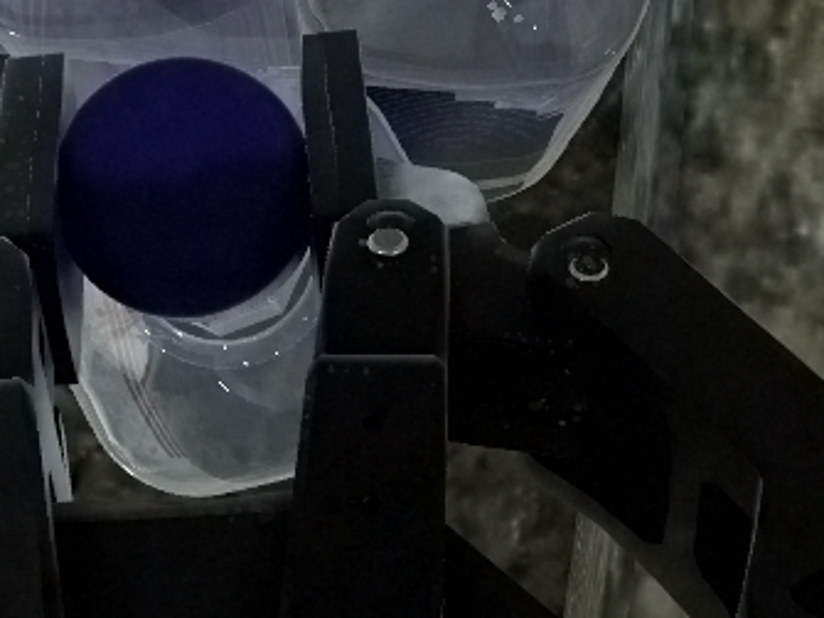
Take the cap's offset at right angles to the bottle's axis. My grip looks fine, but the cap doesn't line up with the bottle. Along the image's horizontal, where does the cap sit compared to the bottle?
To the left of it.

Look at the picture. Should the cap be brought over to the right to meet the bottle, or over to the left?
right

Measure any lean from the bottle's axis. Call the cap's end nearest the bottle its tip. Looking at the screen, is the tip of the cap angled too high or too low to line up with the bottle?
Too high

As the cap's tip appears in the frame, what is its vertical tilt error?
Tip tilted up

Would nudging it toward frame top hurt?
Yes

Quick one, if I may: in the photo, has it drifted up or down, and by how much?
Up, 2.2 mm

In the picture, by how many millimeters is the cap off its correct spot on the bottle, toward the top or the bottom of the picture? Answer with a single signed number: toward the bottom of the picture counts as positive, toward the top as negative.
-2.2 mm
